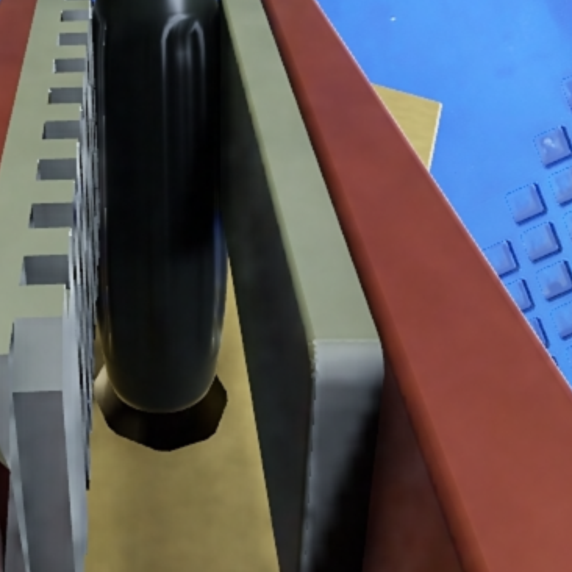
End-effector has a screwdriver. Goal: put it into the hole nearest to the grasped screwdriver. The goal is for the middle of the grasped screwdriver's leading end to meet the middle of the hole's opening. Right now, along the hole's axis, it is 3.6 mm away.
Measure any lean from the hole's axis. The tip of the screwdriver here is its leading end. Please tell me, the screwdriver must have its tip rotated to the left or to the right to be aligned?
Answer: To the left.
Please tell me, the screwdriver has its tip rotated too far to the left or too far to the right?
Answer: Too far to the right.
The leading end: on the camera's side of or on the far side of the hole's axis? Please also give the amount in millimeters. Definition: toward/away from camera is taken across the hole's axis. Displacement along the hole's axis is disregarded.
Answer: Camera's side, 2.5 mm
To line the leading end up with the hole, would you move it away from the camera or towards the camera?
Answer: Away
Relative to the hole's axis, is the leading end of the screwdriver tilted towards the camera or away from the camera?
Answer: Towards
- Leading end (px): x=161, y=385
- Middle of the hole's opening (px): x=160, y=392
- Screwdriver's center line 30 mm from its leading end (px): x=157, y=83
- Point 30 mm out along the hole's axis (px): x=205, y=128
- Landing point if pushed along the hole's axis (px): x=157, y=413
